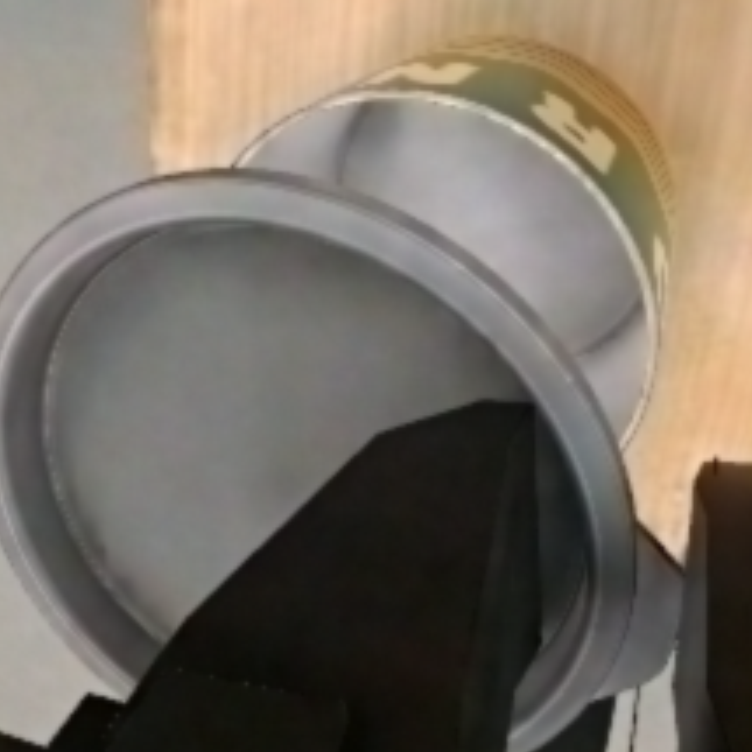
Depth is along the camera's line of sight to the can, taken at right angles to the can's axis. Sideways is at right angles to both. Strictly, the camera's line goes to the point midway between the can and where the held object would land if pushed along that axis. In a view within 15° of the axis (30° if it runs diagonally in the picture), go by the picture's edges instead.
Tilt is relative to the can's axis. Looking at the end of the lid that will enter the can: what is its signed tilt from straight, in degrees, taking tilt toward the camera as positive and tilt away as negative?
-6°

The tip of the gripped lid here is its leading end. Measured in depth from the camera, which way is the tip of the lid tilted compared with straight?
Away from the camera

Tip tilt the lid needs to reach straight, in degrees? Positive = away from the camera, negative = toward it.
-6°
